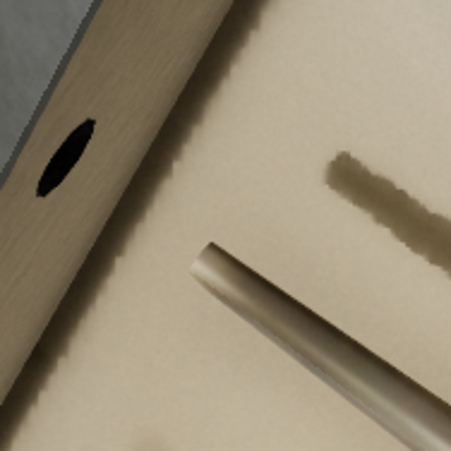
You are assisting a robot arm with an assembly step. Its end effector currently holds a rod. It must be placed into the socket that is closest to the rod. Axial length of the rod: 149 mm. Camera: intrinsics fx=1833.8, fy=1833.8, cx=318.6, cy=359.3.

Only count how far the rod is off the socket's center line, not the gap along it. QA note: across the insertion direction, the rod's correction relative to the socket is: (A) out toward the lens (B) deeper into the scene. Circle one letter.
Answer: A
